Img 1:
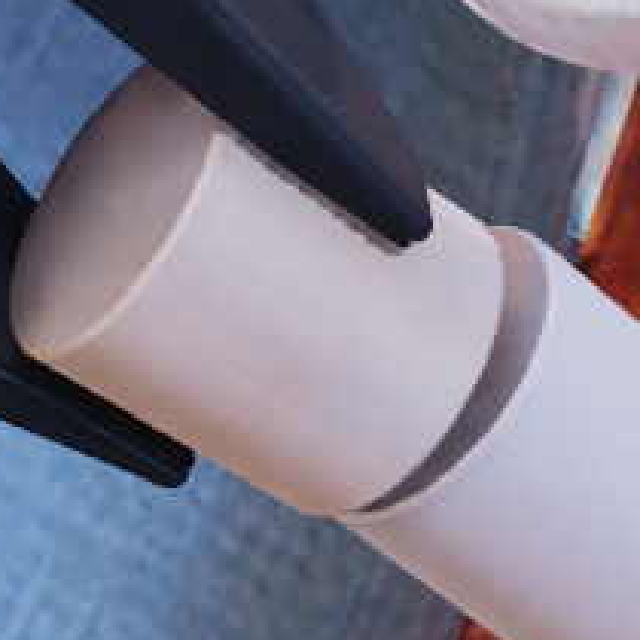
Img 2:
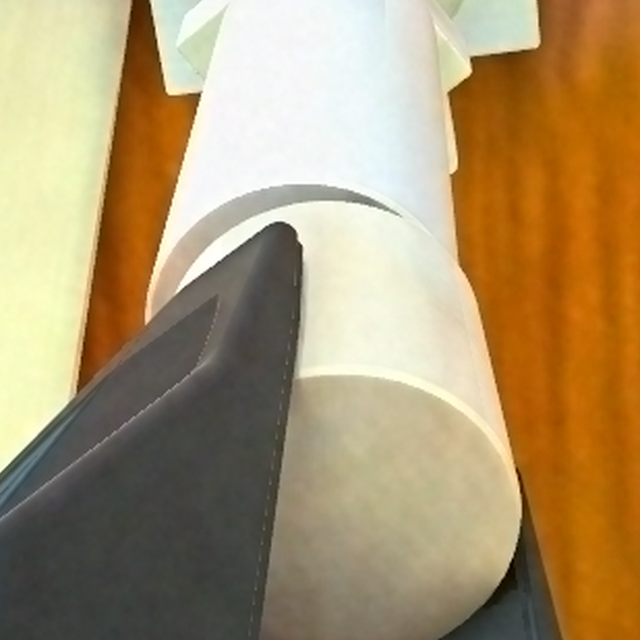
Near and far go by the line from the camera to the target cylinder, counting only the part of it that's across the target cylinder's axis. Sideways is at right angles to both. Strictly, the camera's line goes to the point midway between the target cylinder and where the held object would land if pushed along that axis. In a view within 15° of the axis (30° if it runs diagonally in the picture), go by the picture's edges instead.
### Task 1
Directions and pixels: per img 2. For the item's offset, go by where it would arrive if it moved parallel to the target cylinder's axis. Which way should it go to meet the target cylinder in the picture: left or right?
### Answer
Left
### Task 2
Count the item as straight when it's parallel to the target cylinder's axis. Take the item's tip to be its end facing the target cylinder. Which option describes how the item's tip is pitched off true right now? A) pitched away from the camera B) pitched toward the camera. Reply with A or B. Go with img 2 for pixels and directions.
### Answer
B
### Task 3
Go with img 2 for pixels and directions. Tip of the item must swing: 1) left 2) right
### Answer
2
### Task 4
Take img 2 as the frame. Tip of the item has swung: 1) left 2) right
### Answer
1
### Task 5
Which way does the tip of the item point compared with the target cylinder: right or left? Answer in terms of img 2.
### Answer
Left
